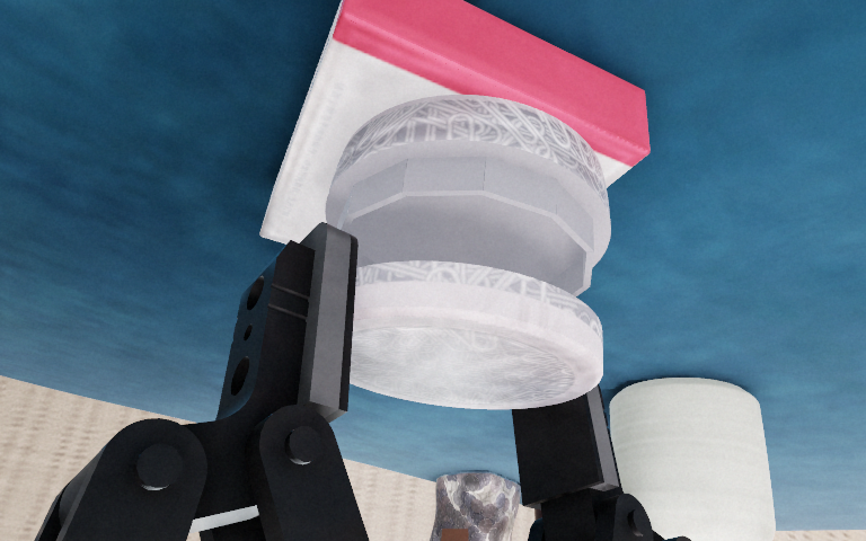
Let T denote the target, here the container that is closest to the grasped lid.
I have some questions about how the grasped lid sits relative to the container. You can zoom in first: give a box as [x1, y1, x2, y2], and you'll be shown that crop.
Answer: [280, 21, 800, 541]
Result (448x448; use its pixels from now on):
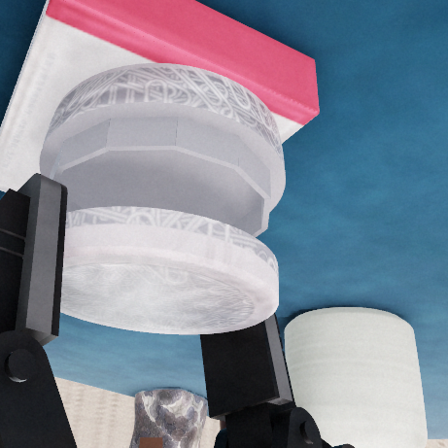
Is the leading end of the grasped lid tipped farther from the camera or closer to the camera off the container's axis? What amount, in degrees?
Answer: 3° closer
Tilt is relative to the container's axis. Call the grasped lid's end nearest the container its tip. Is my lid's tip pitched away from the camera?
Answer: No.
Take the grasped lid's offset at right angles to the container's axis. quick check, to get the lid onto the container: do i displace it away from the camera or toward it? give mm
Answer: toward the camera, 8 mm
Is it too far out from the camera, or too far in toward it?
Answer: Too far out from the camera, 8 mm.
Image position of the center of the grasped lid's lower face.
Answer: x=150, y=264
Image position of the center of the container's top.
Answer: x=156, y=213
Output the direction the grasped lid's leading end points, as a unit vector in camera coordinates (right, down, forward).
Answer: [0.12, -0.89, 0.45]
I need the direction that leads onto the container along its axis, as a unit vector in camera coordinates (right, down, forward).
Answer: [0.11, -0.87, 0.49]
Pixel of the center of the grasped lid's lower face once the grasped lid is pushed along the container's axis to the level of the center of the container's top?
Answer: x=154, y=228
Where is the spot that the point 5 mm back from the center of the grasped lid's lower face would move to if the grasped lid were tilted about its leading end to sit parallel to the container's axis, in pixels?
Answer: x=148, y=283
